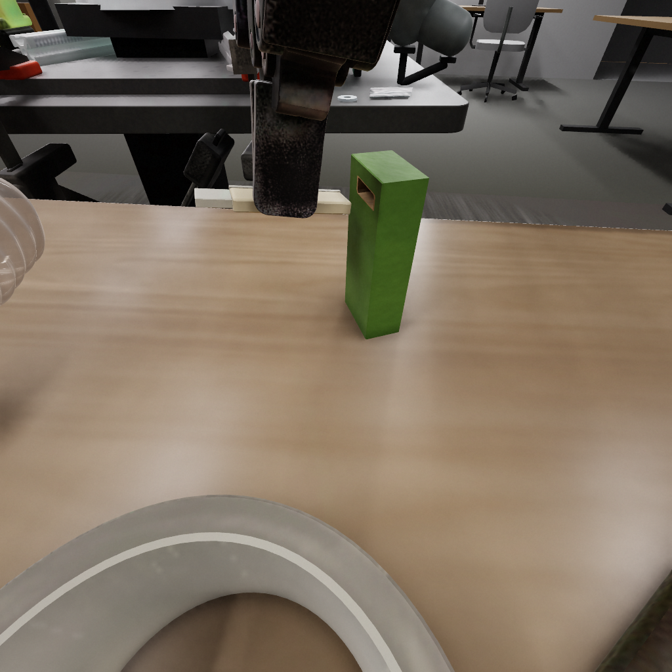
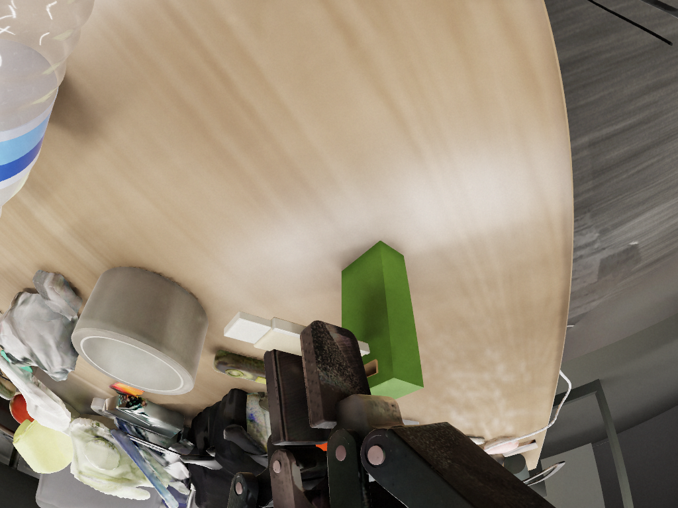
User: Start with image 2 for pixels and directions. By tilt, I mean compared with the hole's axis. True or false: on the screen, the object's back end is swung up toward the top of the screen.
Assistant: False

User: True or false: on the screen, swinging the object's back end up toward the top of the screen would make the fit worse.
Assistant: False

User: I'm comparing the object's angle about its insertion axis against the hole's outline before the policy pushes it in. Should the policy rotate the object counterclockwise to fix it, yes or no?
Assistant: No.

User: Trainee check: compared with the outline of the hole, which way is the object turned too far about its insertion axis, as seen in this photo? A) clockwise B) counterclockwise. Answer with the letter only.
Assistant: B

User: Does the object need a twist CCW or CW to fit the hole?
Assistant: It needs a 5.7° twist CW.

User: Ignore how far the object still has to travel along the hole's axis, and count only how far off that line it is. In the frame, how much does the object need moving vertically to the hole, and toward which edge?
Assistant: 6 mm, toward the bottom edge

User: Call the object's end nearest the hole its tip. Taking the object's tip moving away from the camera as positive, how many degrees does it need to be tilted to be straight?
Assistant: -5.2°

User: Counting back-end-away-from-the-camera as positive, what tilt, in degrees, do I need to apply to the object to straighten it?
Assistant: 5.2 degrees

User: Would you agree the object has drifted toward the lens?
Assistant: Yes
